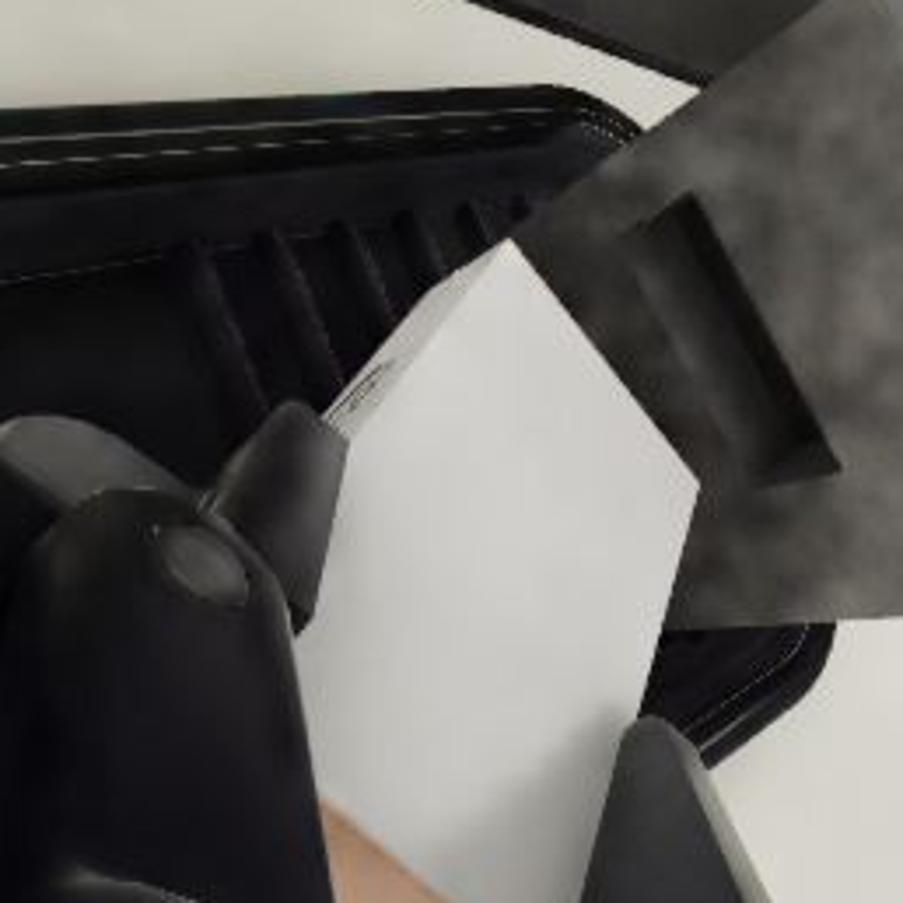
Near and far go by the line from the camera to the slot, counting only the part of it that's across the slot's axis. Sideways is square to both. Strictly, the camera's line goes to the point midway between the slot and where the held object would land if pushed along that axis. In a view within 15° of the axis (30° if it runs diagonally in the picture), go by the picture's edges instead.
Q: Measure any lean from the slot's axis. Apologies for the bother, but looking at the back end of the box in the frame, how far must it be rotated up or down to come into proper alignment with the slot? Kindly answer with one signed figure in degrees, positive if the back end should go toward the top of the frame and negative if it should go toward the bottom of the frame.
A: +18°
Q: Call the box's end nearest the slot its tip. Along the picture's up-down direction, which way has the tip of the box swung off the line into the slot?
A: Upward
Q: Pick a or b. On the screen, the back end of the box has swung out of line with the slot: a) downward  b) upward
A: a
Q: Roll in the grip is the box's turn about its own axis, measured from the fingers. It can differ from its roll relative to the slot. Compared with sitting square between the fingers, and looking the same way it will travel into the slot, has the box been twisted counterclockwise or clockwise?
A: clockwise
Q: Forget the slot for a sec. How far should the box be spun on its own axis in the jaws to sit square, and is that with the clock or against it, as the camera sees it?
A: 6 degrees against the clock
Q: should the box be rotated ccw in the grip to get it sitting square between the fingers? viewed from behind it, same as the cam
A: yes
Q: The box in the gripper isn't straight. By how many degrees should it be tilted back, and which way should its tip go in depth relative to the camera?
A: 15°, tip toward the camera
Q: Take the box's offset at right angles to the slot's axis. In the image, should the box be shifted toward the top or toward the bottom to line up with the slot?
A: Toward the bottom
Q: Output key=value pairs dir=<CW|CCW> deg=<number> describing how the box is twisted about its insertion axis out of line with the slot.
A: dir=CW deg=2
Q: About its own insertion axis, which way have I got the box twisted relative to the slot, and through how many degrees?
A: Clockwise, through 2 degrees.
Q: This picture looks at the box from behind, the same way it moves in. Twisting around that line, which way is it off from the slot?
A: Clockwise.
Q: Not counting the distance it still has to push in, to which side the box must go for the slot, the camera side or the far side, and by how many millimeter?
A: To the camera side, 6.8 mm.
